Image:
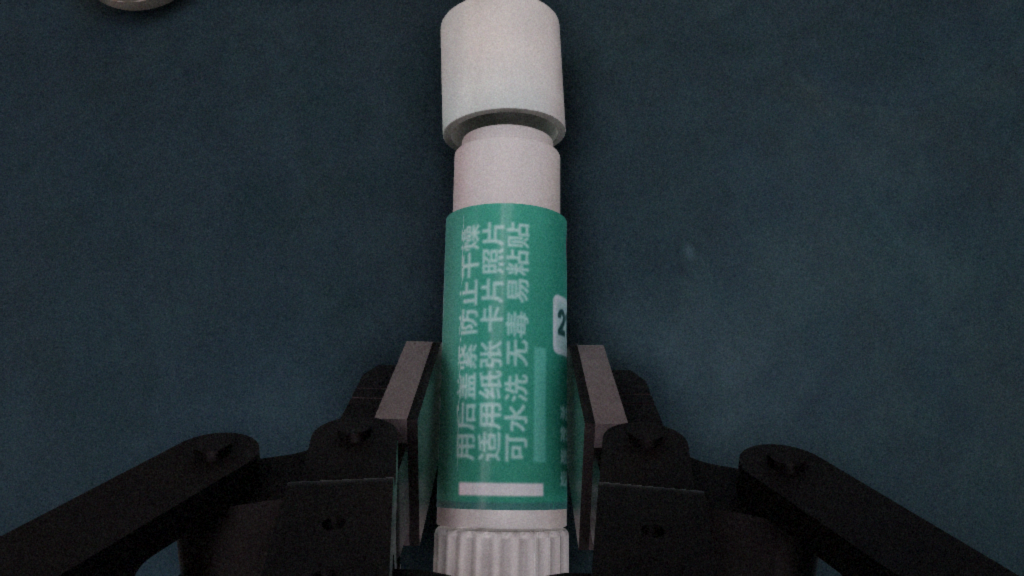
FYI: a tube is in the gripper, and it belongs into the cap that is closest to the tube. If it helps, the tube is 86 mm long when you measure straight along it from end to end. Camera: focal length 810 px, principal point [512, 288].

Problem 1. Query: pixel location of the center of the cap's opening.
[504, 135]
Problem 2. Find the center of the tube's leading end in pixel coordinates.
[507, 142]
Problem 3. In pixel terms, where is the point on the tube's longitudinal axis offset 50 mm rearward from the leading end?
[503, 389]
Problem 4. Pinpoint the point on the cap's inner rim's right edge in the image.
[557, 133]
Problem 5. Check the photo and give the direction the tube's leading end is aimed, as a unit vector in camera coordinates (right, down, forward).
[0.01, -0.97, 0.22]
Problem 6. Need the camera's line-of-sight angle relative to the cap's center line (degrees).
66°
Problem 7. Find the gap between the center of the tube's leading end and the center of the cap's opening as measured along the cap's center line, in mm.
2 mm
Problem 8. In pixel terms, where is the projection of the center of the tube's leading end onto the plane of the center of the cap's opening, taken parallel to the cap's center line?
[507, 135]
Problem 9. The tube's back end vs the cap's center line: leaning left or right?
Left
